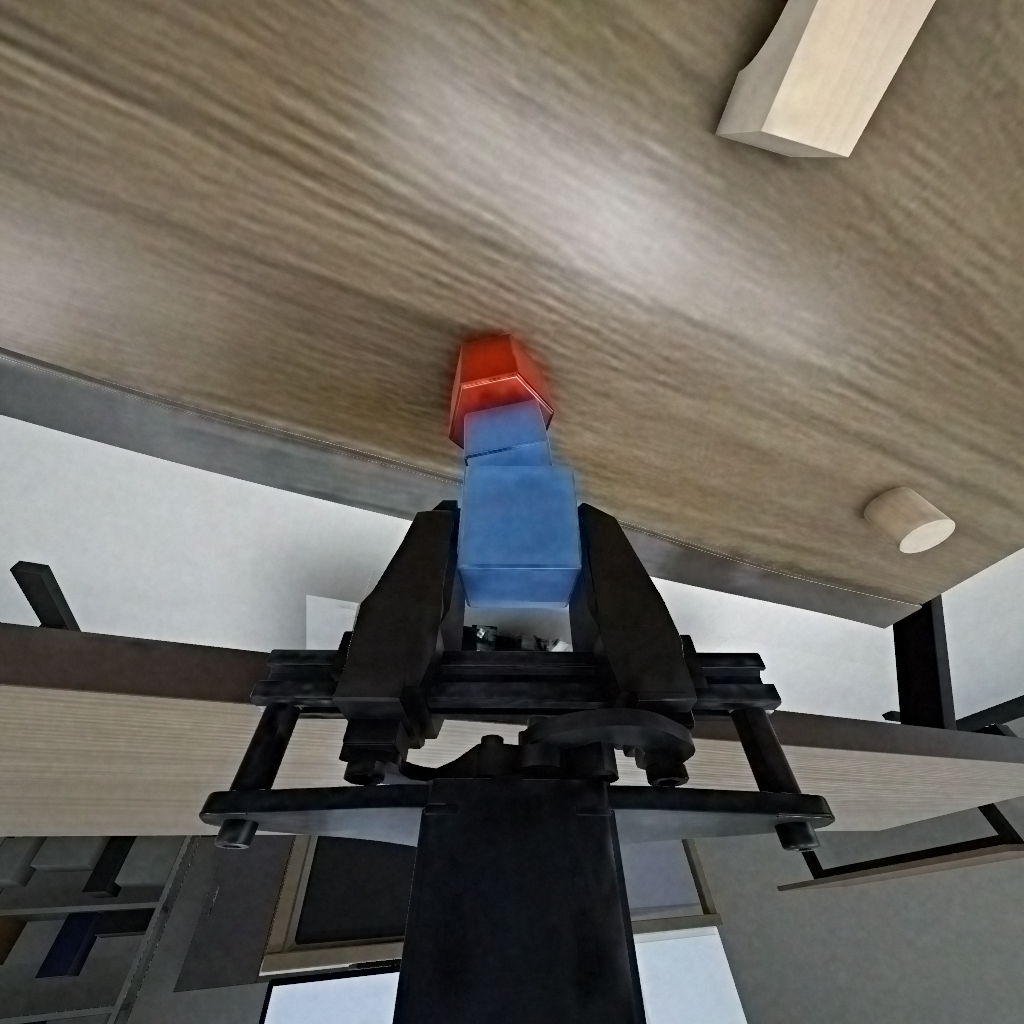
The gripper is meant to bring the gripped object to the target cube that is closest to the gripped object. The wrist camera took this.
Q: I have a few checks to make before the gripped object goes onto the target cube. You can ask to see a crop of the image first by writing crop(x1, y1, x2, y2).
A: crop(370, 310, 710, 650)
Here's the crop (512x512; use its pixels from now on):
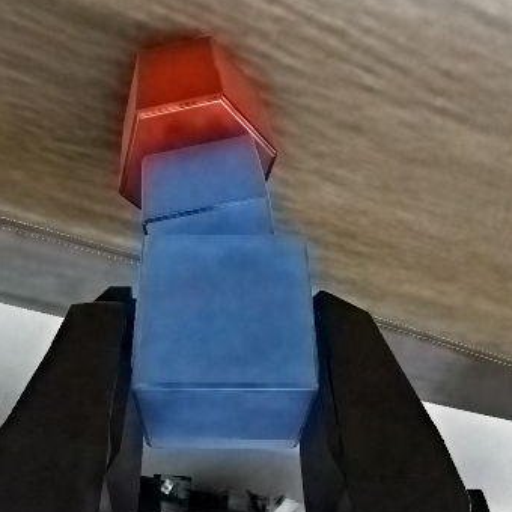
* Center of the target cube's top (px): (216, 262)
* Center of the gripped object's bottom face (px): (222, 280)
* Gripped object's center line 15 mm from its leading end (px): (223, 348)
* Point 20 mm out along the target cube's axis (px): (223, 323)
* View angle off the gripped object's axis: 57°
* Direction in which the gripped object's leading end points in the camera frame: [0.01, -0.86, 0.52]
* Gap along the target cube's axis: 16 mm
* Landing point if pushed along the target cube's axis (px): (216, 232)
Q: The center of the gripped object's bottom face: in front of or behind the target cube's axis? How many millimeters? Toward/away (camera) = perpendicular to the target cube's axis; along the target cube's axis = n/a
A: 8 mm in front
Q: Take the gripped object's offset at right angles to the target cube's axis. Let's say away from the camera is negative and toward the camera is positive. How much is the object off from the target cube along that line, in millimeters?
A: +8 mm
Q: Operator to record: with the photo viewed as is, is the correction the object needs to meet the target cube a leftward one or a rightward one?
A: Leftward
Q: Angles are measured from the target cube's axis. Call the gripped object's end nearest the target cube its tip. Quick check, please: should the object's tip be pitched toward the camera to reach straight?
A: No
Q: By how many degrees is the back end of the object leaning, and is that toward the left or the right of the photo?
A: 6°, toward the left.
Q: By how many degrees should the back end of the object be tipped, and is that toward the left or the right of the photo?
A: 6°, toward the right.
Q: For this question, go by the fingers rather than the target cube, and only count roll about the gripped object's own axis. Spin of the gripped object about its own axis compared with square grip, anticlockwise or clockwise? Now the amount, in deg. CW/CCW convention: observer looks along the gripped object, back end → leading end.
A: 0°
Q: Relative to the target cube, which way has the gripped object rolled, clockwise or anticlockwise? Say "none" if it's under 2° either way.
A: Clockwise
